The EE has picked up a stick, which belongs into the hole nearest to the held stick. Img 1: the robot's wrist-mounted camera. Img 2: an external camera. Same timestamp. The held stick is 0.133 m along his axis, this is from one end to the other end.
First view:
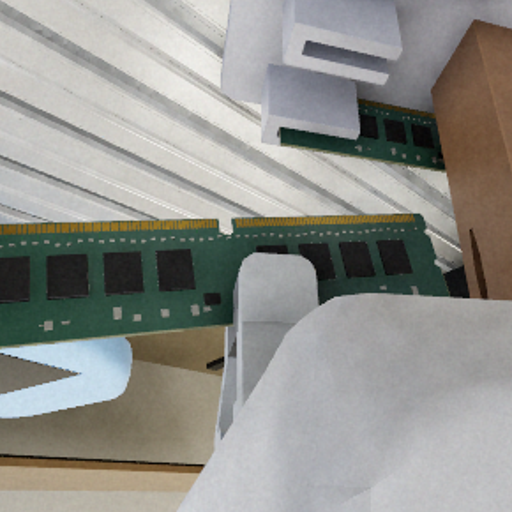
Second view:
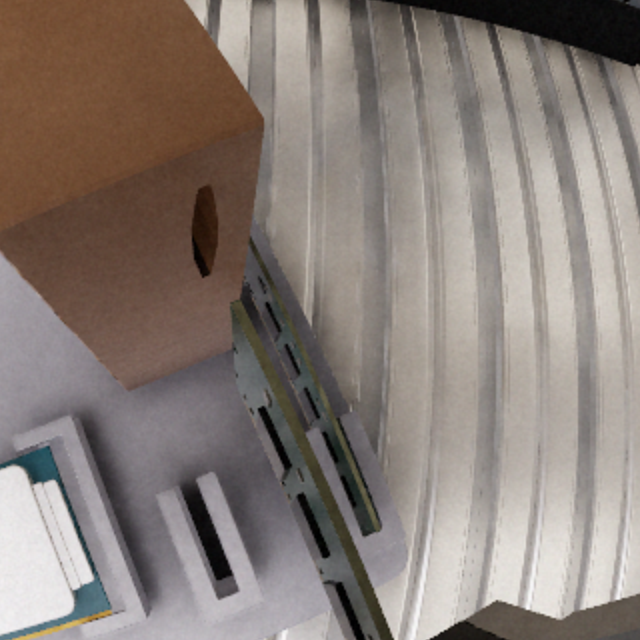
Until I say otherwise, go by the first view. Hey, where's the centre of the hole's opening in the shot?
[479, 271]
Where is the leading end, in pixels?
[435, 256]
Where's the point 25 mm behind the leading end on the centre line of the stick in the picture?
[360, 261]
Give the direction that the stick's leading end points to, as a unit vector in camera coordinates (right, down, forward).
[0.93, -0.07, 0.36]
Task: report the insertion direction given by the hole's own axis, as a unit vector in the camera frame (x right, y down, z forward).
[0.95, 0.08, 0.30]
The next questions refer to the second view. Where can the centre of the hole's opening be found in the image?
[205, 239]
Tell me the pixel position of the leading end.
[237, 348]
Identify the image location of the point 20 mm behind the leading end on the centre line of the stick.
[297, 480]
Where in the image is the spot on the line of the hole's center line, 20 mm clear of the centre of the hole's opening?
[264, 366]
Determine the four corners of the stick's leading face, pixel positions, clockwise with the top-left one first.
[229, 302], [239, 298], [242, 381], [235, 384]
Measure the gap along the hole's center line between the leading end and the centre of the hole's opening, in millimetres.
16
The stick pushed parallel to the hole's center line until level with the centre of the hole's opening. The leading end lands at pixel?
[192, 251]
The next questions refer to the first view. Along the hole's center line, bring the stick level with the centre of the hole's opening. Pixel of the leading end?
[481, 261]
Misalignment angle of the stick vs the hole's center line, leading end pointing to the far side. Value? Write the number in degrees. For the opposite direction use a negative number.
5
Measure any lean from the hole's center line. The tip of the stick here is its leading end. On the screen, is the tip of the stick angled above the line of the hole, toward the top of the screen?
Yes
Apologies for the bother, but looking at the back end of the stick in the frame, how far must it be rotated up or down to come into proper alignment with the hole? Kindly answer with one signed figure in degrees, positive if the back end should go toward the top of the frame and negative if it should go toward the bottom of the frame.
+8°
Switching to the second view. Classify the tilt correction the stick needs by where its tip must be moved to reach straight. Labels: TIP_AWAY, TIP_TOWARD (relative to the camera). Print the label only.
TIP_TOWARD
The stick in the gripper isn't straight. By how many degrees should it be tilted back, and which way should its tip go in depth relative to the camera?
9°, tip toward the camera
